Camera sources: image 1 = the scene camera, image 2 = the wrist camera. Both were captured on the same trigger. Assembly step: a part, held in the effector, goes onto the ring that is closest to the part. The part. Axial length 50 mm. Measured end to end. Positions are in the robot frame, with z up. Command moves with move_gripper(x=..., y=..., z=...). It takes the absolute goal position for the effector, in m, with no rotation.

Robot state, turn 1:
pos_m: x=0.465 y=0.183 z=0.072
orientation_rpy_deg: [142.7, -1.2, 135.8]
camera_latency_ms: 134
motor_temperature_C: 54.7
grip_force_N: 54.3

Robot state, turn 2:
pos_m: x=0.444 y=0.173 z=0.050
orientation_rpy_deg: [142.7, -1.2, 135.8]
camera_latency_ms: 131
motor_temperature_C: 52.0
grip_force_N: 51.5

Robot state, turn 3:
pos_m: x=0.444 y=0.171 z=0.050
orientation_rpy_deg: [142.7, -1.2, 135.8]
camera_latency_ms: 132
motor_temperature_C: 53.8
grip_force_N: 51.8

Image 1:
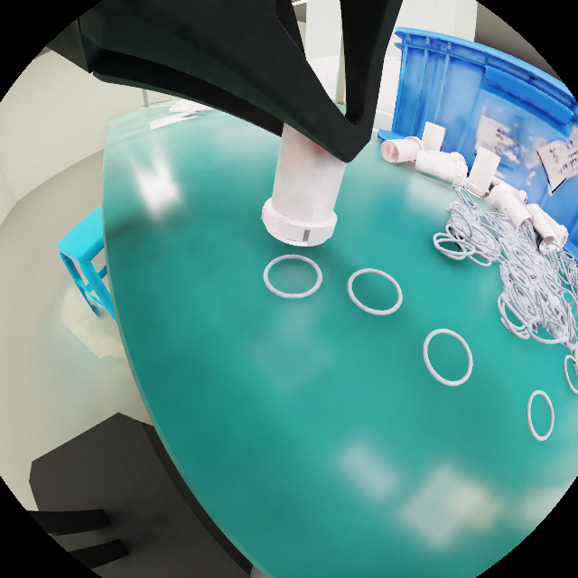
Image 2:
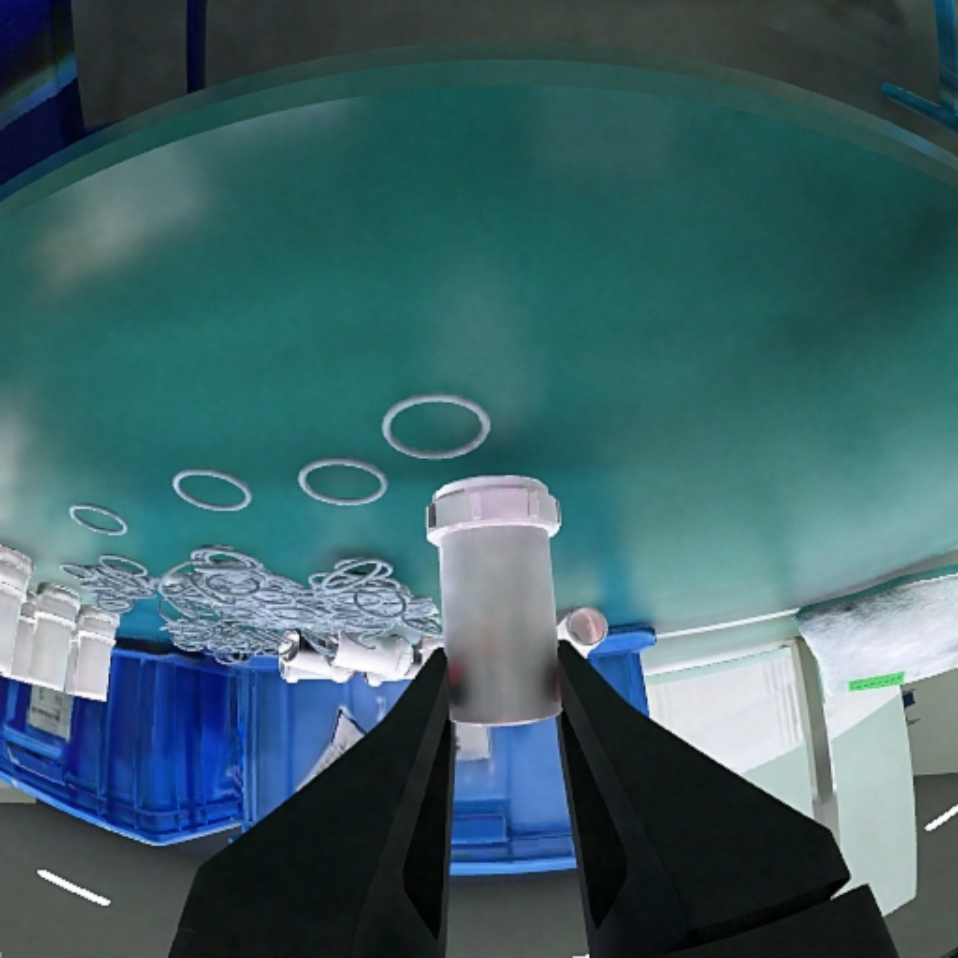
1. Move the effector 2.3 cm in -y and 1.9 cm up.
move_gripper(x=0.444, y=0.148, z=0.069)
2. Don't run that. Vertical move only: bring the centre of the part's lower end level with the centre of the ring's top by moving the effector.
move_gripper(x=0.444, y=0.171, z=0.039)
